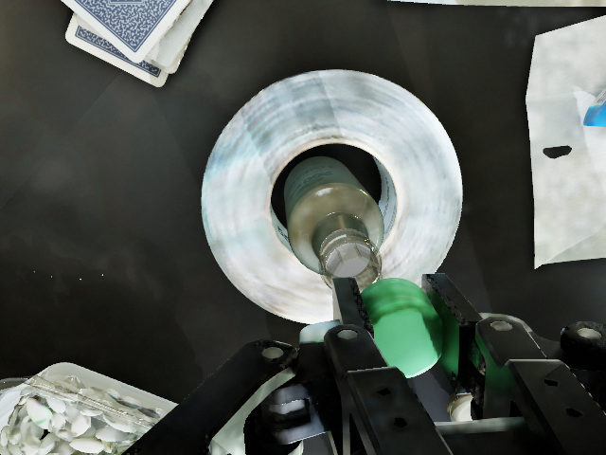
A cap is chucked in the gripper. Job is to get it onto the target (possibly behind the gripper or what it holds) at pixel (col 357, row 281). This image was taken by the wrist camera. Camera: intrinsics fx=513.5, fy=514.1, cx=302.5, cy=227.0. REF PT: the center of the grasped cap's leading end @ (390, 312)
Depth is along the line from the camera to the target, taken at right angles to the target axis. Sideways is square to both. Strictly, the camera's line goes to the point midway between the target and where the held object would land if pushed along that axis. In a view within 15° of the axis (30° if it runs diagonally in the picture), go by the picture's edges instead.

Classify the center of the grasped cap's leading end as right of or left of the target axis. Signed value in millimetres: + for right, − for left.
6.0

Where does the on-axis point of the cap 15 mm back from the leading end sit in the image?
(401, 337)

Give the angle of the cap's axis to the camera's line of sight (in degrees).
31°

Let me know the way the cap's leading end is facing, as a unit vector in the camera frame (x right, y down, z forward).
[-0.05, -0.33, 0.94]

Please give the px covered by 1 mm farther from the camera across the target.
2.5

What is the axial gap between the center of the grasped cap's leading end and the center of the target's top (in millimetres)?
26.9 mm

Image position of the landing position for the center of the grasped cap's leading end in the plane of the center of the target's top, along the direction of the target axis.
(374, 280)

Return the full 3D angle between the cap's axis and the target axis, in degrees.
3°
